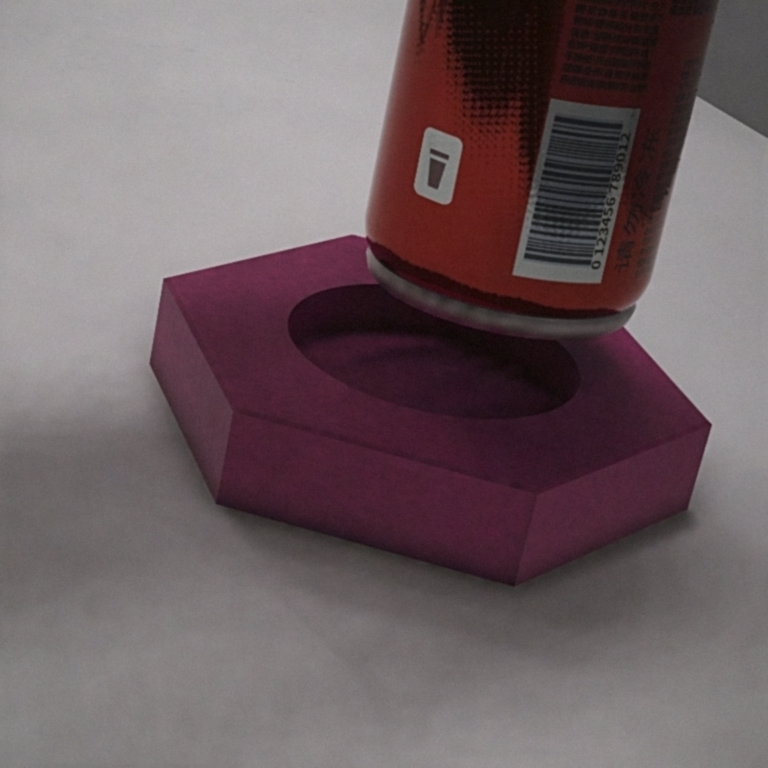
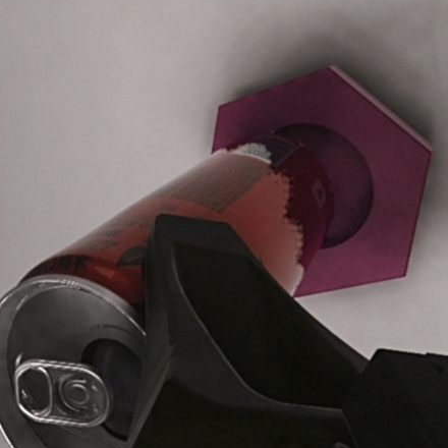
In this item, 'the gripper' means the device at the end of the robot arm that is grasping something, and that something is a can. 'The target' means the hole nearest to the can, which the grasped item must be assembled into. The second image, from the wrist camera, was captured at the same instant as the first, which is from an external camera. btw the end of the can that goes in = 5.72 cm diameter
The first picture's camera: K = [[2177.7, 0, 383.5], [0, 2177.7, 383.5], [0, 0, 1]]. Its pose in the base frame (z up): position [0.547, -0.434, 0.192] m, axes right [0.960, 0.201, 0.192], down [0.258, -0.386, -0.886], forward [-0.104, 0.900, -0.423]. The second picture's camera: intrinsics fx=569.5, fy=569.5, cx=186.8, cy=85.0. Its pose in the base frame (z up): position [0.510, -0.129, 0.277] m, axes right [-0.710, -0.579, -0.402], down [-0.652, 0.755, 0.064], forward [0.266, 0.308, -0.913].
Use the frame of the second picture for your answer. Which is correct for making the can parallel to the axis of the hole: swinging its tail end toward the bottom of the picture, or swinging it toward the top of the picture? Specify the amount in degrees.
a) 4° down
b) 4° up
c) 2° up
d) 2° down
b
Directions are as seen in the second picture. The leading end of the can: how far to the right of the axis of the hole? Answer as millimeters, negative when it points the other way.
-12.0
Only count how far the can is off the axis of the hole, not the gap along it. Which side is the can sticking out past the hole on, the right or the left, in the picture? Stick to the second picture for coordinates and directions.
left
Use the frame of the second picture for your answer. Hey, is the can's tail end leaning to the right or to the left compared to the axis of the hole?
Left
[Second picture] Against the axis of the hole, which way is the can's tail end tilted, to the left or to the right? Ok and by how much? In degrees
Left, 2°
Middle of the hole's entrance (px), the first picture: [434, 347]
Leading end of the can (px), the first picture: [498, 291]
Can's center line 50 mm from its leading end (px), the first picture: [551, 43]
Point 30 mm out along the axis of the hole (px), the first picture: [466, 207]
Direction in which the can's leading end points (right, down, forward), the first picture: [-0.18, 0.92, 0.35]
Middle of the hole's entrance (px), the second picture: [306, 186]
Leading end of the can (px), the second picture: [274, 190]
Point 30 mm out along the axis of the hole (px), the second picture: [291, 203]
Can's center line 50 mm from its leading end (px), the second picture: [234, 231]
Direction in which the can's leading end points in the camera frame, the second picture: [0.43, -0.14, 0.89]
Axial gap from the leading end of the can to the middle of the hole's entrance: 11.8 mm
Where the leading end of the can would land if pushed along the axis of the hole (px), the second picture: [280, 185]
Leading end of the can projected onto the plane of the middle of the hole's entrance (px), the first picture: [485, 344]
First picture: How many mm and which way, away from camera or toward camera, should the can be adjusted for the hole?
7.2 mm toward the camera.
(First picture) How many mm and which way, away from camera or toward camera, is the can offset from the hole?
7.2 mm away from the camera.
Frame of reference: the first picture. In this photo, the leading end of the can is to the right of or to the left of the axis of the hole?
Right
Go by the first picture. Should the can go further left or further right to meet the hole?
left
